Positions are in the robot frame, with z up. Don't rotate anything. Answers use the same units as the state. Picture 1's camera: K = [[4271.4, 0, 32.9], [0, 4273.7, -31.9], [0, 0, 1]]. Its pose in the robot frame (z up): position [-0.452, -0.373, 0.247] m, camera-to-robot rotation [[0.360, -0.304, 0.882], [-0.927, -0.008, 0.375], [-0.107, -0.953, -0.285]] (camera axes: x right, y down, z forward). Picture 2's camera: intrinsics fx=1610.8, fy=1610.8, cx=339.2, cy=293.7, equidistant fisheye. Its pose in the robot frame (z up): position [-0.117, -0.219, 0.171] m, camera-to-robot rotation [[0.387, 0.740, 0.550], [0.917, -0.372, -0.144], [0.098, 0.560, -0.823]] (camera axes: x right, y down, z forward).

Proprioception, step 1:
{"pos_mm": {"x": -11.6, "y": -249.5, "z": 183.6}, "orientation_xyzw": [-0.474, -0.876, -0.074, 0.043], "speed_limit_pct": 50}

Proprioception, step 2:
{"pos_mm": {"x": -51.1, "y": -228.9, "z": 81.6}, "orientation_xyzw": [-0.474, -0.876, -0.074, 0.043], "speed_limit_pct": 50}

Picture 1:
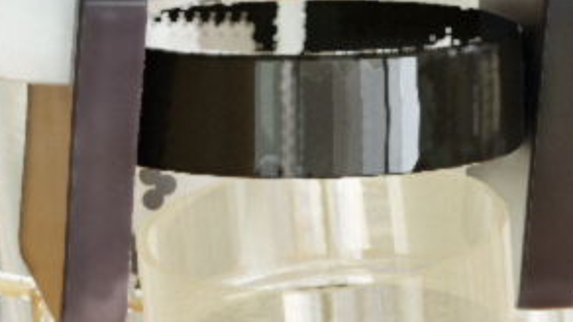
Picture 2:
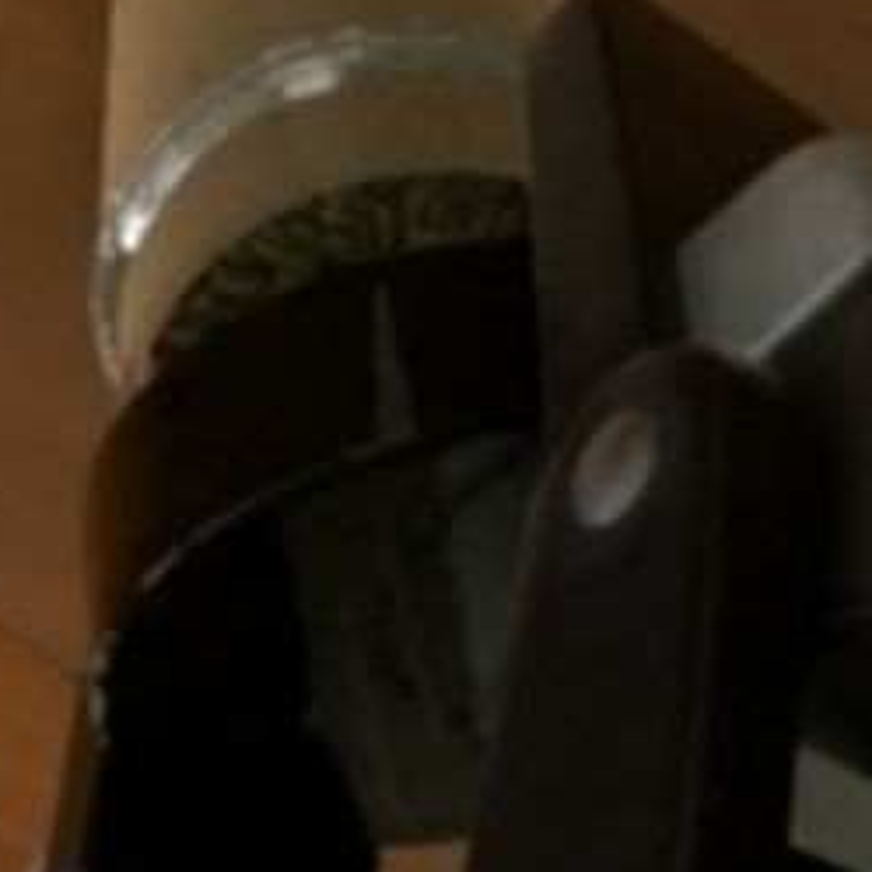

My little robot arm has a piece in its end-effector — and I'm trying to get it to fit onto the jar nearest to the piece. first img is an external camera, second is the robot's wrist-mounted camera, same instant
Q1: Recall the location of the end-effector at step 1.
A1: {"x": -11.6, "y": -249.5, "z": 183.6}

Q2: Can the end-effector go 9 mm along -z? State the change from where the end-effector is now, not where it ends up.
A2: {"x": 0.0, "y": 0.0, "z": -9.0}

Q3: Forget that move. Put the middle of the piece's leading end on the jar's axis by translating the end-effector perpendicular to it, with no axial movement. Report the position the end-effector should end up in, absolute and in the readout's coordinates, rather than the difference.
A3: {"x": -51.0, "y": -229.3, "z": 81.6}
